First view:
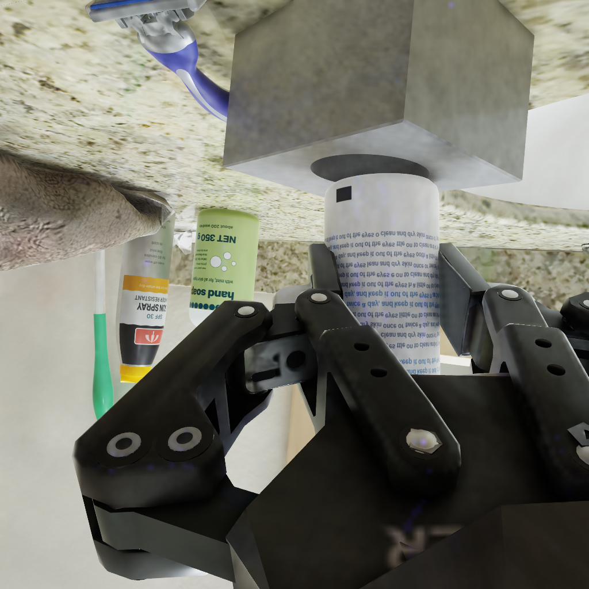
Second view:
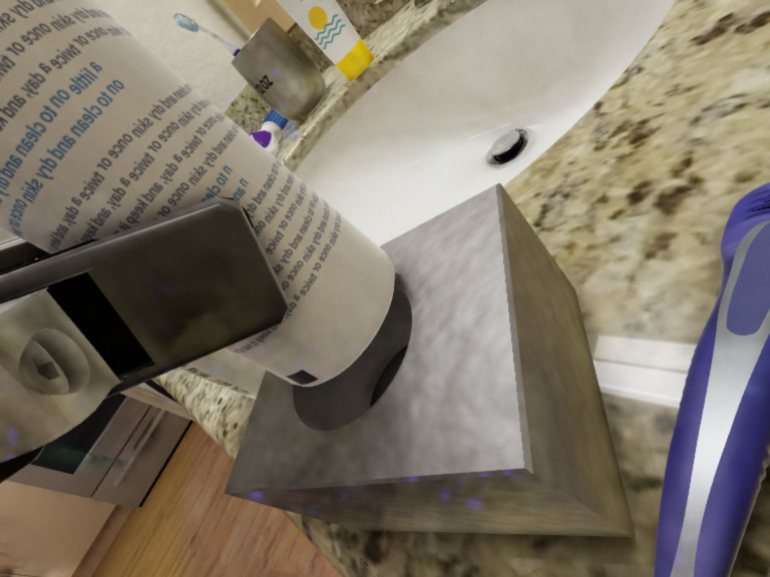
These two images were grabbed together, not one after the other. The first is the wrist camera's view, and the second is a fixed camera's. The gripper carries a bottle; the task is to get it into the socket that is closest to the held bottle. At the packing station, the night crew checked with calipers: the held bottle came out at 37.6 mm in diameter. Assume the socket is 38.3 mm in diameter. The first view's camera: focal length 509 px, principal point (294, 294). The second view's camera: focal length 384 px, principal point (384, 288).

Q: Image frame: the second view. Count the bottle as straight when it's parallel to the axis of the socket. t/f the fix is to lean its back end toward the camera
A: true
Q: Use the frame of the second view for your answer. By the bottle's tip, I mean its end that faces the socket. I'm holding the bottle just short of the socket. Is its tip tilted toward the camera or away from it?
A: Toward the camera.
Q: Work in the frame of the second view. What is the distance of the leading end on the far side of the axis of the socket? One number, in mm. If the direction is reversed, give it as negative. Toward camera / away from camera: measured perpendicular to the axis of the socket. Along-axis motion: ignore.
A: 3.9
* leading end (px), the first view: (380, 185)
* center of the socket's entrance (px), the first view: (368, 172)
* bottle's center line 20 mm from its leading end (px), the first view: (380, 245)
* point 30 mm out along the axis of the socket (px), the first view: (360, 263)
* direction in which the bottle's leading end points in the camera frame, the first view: [0.01, -1.00, 0.04]
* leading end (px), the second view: (345, 319)
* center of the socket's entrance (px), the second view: (347, 349)
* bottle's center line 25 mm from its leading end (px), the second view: (258, 259)
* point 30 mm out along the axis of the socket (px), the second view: (239, 280)
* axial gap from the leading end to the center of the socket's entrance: 2.7 mm
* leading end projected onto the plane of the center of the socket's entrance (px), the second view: (352, 325)
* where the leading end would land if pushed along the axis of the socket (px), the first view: (381, 177)
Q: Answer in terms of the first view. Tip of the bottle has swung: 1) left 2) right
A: 1
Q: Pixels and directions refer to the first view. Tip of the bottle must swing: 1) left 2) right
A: 2
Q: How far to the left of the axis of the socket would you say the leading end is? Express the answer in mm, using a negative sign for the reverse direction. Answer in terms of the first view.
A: -4.2
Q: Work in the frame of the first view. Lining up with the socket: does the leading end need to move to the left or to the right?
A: left
